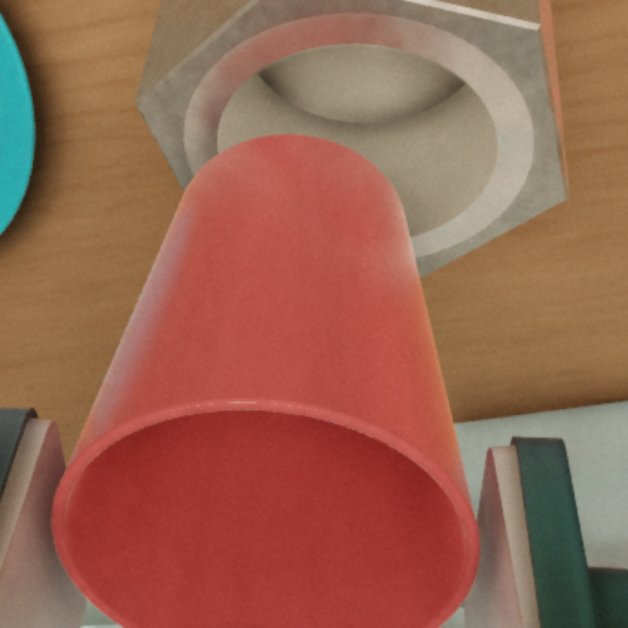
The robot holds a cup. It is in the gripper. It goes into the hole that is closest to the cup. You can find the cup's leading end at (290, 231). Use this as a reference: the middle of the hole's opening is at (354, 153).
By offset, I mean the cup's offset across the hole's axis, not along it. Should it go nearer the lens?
Yes
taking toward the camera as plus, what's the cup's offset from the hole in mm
-6 mm
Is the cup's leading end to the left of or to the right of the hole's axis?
left
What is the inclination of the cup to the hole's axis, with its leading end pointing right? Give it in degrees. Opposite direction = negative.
-1
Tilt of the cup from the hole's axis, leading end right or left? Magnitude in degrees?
1° left
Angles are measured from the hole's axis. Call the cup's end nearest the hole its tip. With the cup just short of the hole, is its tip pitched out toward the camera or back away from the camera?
Back away from the camera
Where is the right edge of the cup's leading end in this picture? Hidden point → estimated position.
(406, 240)
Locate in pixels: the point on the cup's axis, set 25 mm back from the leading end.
(279, 356)
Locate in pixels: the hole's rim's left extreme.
(217, 141)
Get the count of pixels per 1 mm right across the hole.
7.4
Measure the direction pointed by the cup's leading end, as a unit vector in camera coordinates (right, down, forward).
[0.10, -0.62, 0.78]
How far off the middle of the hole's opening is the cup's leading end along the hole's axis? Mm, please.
10 mm
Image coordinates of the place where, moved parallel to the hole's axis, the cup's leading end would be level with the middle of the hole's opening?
(296, 180)
